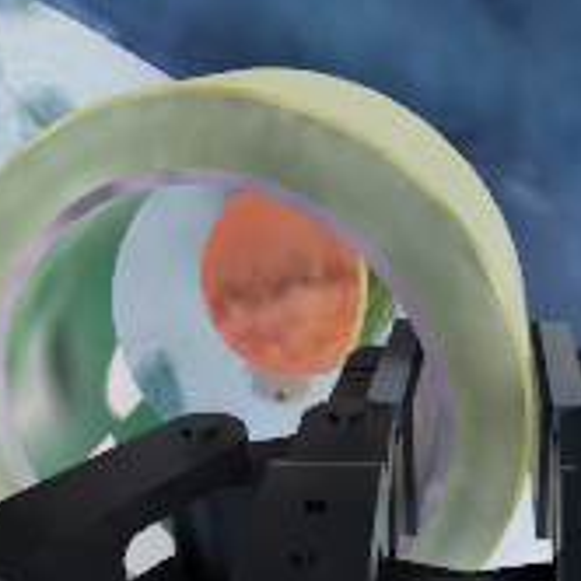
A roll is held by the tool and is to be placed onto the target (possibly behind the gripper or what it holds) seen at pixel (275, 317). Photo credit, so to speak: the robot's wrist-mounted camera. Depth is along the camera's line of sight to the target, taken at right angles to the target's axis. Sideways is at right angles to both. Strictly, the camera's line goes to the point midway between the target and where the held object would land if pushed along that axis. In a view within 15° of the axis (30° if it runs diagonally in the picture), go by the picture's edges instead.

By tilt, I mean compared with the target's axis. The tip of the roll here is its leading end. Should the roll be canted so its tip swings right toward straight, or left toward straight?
Left
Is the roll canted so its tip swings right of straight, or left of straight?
Right
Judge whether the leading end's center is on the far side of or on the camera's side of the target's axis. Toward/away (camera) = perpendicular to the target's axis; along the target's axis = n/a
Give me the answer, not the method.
camera's side
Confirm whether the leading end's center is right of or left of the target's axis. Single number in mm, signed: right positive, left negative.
0
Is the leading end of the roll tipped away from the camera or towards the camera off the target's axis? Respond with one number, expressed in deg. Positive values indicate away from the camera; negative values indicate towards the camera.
6
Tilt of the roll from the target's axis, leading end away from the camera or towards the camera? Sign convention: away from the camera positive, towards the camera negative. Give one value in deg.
6
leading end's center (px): [275, 321]
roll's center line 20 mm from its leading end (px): [250, 355]
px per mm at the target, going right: 4.6
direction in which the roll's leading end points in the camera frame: [0.00, -0.27, 0.96]
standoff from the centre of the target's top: 8 mm
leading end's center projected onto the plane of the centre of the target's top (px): [284, 305]
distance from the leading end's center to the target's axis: 4 mm
